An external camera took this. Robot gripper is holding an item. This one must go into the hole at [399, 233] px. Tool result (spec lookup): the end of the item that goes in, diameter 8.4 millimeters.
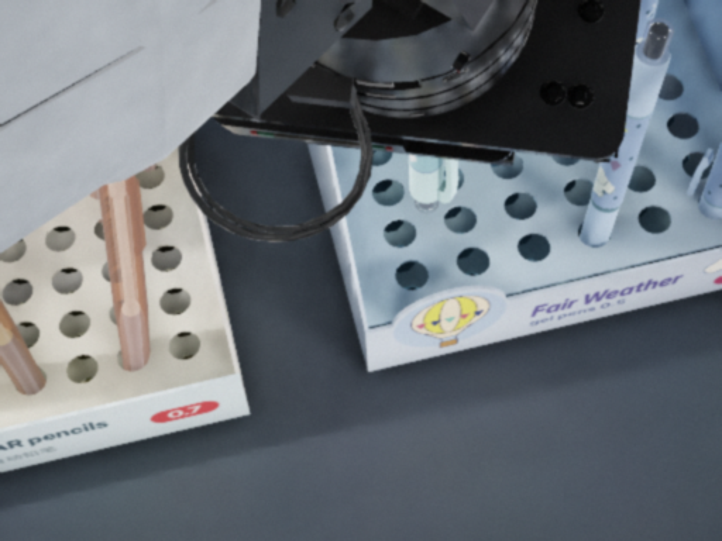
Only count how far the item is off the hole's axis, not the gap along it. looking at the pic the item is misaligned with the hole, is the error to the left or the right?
to the right
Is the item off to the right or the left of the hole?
It's off to the right.
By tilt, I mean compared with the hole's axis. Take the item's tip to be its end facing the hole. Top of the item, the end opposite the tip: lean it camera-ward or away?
Away
